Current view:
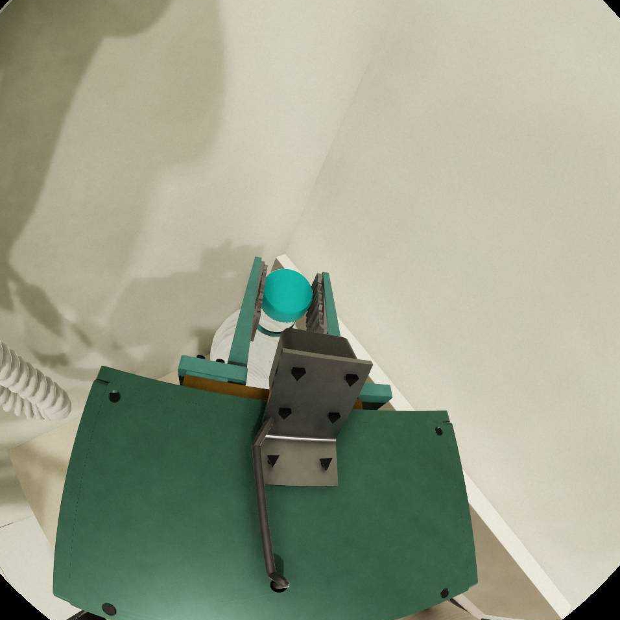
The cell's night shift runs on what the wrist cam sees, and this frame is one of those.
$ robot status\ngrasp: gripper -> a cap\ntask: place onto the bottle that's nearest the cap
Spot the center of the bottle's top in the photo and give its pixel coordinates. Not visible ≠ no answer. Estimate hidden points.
(278, 304)
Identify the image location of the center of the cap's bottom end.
(283, 299)
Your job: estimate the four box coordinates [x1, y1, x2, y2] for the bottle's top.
[256, 286, 299, 323]
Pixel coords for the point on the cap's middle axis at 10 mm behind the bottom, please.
(287, 291)
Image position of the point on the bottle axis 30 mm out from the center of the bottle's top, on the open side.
(292, 273)
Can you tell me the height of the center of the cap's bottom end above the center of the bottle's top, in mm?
3.5
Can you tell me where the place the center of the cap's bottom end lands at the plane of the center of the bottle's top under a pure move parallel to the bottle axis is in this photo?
(282, 302)
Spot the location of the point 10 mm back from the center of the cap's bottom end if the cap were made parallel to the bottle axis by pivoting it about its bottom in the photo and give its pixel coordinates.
(288, 289)
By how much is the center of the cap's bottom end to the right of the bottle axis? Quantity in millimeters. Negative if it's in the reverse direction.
1.6
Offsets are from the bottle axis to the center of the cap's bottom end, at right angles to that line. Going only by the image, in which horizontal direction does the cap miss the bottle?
Rightward
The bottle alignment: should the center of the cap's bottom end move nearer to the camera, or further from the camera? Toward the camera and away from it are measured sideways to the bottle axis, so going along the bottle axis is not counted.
Nearer
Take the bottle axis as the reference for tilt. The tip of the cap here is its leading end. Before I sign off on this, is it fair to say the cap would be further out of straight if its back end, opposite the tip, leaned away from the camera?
No
